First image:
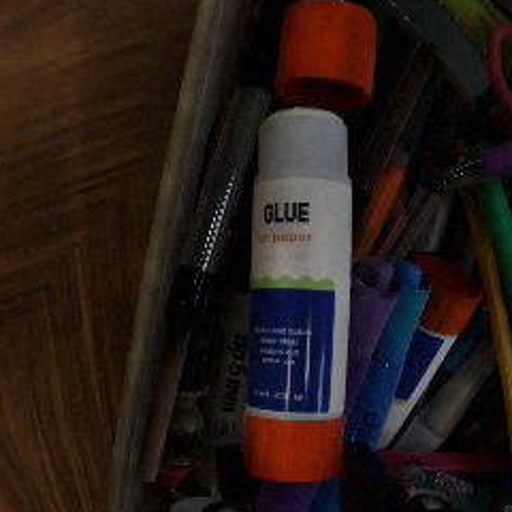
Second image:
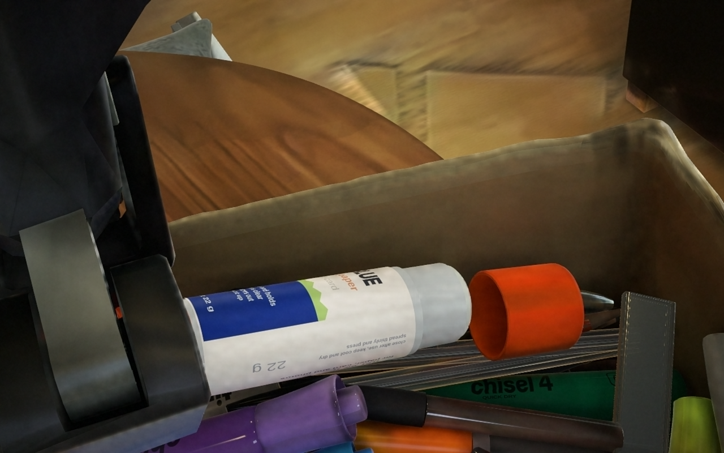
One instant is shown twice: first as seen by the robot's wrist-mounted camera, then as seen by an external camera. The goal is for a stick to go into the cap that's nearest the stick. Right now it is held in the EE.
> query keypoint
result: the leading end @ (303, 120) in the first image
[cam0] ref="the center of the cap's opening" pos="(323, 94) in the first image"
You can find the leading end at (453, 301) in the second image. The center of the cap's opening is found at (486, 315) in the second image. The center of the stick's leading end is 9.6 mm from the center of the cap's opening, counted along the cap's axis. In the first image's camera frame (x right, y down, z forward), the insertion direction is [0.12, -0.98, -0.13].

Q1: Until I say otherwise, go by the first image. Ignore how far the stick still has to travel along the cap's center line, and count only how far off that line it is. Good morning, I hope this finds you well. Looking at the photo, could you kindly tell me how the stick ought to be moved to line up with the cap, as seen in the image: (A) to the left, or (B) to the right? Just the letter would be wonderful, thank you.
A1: B

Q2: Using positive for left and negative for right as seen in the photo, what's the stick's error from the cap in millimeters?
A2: +5 mm
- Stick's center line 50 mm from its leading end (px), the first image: (302, 299)
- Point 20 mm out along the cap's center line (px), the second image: (425, 323)

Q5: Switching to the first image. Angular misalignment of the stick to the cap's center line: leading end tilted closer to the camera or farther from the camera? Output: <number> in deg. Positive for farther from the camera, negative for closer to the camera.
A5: 2.3

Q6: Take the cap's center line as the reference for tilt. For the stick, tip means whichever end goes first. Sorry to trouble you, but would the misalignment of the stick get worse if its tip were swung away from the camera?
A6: Yes

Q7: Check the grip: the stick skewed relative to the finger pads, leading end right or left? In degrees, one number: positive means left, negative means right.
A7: -1.2
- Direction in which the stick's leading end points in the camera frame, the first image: [0.02, -1.00, -0.08]
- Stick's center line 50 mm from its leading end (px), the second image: (297, 326)

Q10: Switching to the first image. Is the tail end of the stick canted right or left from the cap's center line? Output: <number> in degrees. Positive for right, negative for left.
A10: 6.1

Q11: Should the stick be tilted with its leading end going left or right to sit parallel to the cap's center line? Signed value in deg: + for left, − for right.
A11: -6.1

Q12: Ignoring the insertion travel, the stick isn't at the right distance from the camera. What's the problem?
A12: It's too close to the camera.
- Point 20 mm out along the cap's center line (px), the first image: (316, 160)
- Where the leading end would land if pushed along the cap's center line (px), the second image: (481, 297)
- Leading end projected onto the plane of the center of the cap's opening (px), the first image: (306, 89)
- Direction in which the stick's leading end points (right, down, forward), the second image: [0.90, -0.10, 0.43]
